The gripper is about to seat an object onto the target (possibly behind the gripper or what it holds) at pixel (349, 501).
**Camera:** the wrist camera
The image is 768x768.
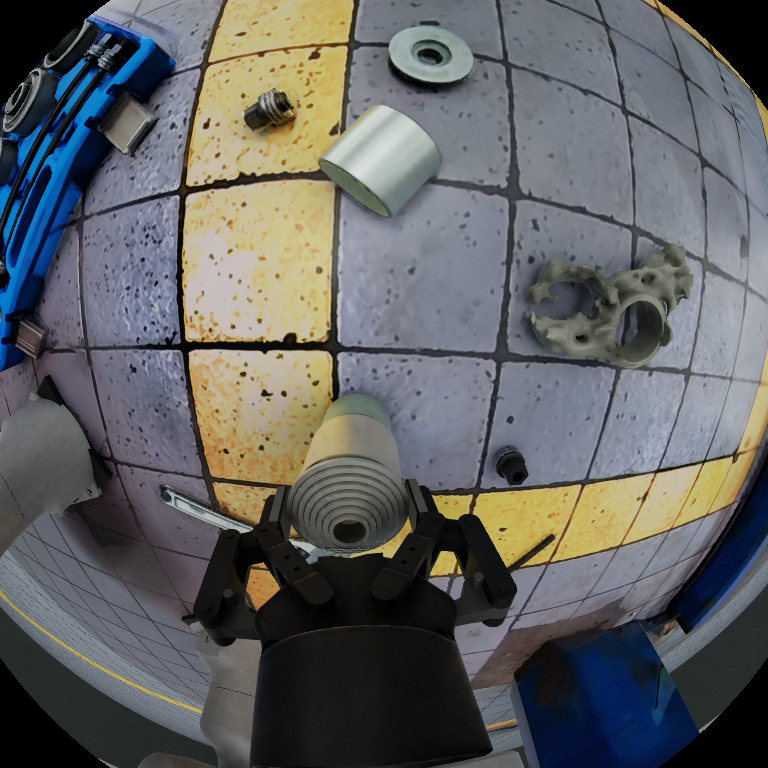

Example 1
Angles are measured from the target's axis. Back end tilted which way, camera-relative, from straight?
Toward the camera.

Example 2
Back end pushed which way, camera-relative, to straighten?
Away from the camera.

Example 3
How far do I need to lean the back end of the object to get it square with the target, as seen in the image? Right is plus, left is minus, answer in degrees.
-5°

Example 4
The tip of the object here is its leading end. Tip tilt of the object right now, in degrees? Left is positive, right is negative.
+5°
